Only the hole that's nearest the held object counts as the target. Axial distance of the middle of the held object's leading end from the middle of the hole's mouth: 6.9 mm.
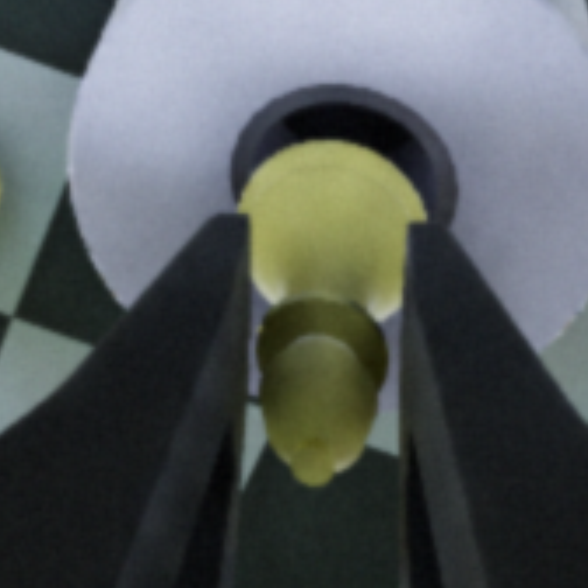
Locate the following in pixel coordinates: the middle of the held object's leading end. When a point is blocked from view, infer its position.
[333, 224]

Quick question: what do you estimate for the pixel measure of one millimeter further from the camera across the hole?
9.5

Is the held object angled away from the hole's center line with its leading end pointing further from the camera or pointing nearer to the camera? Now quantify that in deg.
6 degrees further

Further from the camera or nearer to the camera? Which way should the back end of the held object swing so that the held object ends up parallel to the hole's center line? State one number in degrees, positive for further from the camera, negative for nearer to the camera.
6

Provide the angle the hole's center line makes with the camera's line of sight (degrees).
32

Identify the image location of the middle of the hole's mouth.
[343, 184]

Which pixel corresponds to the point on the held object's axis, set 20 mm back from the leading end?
[328, 355]

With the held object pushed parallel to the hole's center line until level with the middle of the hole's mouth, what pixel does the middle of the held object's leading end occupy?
[336, 182]

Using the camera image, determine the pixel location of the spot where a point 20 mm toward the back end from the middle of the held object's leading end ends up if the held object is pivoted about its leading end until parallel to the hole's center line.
[321, 378]
